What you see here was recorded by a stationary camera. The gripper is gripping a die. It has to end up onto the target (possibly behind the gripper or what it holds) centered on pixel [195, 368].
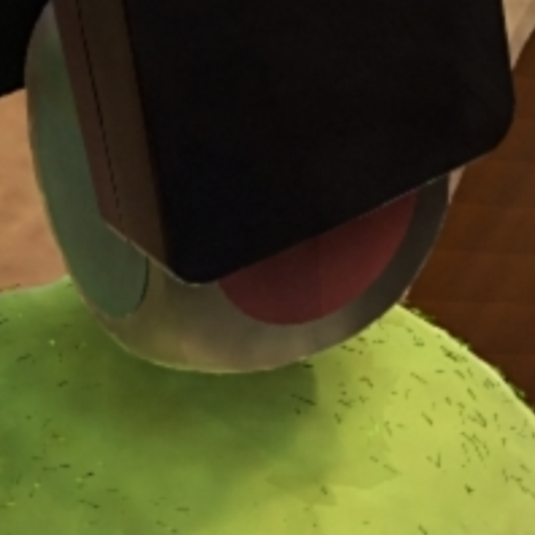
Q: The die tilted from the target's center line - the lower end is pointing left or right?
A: right

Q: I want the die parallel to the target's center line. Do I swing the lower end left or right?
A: left

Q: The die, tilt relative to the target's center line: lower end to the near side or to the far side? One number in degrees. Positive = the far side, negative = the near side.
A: -8

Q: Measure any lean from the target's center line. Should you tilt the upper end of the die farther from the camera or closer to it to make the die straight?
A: closer

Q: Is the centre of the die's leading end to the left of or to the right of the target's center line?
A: right

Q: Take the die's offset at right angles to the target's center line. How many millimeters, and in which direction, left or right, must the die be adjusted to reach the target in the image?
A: 2.3 mm, left

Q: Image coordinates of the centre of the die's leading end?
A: x=238, y=283

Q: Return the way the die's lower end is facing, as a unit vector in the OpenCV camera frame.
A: [0.04, 0.93, 0.37]

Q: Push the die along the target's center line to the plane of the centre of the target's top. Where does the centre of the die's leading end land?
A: x=233, y=367

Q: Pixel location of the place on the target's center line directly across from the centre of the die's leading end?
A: x=199, y=284
